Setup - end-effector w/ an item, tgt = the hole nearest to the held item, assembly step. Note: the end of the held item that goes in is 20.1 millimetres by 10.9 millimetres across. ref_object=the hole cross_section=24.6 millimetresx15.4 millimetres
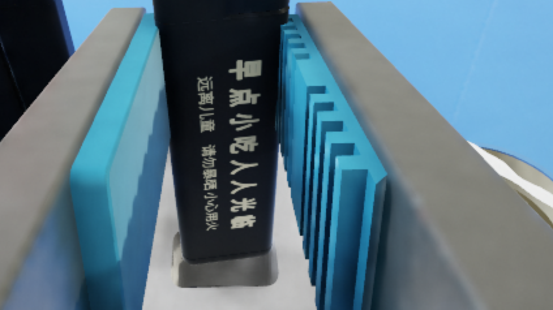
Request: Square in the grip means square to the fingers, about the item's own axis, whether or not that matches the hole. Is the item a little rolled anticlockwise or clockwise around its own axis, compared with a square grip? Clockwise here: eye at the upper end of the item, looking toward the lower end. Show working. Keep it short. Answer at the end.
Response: Across its lower end, its midline runs from (181, 246) to (268, 235)
Square in the fingers, that would run from (181, 241) to (269, 240)
So it's rolled about 7° anticlockwise
Answer: Anticlockwise

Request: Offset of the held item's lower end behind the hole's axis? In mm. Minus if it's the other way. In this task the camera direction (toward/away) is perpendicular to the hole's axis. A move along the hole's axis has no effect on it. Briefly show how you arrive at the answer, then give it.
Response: Lower end at (225, 241), hole at (224, 256)
Gap along the axis ≈ 5.9 mm
Pushed straight in, it lands at (225, 255)
Its miss has a component of 0.3 px away from the viewer
Scale that way ≈ 3.83 px/mm
Offset = 0.3 / 3.83 = 0.1 mm
Answer: 0.1

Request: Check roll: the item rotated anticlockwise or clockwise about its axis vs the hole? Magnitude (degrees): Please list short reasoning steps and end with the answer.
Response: Across its lower end, its midline runs from (181, 246) to (268, 235)
Matched to the hole, that would run from (181, 241) to (269, 240)
So it's rolled about 7° anticlockwise
Answer: Anticlockwise, 7°

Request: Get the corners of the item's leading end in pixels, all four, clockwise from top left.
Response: (179, 226), (263, 216), (274, 256), (183, 268)

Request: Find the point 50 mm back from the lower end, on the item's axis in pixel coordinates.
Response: (220, 63)

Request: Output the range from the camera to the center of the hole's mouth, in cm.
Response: 12.5 cm

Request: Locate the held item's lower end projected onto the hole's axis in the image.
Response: (223, 241)

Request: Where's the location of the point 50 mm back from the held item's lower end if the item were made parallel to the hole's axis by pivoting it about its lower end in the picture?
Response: (217, 65)
